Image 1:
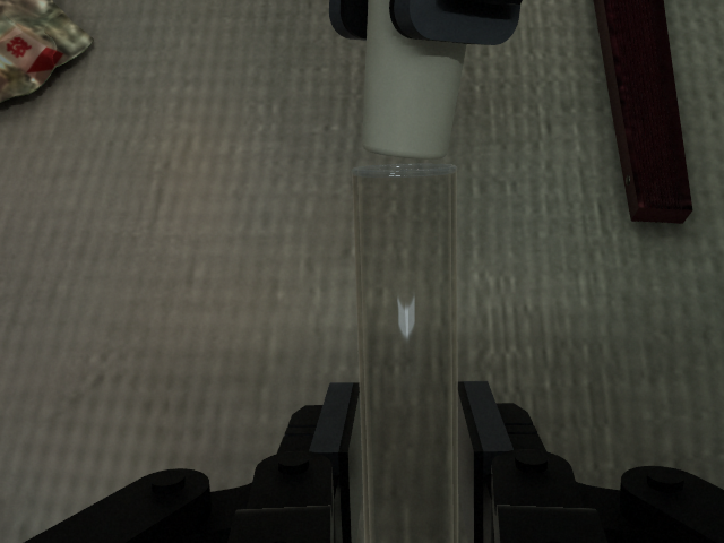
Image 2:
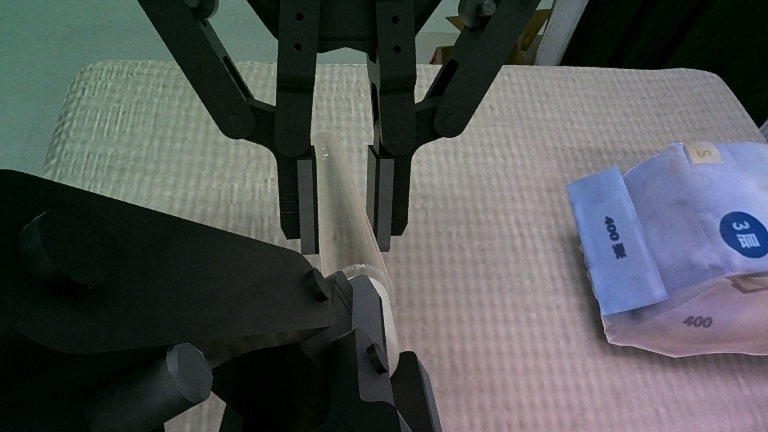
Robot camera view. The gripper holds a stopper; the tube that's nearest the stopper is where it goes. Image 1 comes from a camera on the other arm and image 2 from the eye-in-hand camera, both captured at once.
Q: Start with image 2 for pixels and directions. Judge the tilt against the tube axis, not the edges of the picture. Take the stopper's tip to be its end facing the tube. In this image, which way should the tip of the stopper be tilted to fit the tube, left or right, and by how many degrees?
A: Left, 6.6 degrees
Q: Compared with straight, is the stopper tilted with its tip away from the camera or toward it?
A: It's tilted with its tip away from the camera.
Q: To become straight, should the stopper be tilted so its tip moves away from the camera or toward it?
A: It should be tilted so its tip moves toward the camera.
